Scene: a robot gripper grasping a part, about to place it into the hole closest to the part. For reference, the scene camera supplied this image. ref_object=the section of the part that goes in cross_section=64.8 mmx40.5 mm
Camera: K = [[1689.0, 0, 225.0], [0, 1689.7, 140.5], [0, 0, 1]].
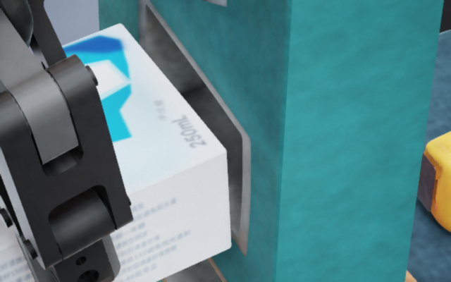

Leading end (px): (176, 132)
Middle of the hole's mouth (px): (191, 119)
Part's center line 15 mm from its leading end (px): (130, 151)
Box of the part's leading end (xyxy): [120, 18, 233, 248]
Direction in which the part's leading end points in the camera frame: [0.87, -0.37, 0.33]
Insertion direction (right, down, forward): [0.90, -0.29, 0.33]
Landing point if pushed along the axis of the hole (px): (194, 126)
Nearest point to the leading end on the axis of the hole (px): (173, 124)
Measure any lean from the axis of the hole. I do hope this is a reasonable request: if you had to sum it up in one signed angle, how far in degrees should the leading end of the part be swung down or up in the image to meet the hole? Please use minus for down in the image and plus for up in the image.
-5°
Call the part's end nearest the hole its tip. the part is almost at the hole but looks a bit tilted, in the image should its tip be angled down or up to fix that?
its tip should be angled down.
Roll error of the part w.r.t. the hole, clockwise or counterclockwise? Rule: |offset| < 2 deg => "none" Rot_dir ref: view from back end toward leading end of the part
none
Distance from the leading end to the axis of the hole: 2.3 mm
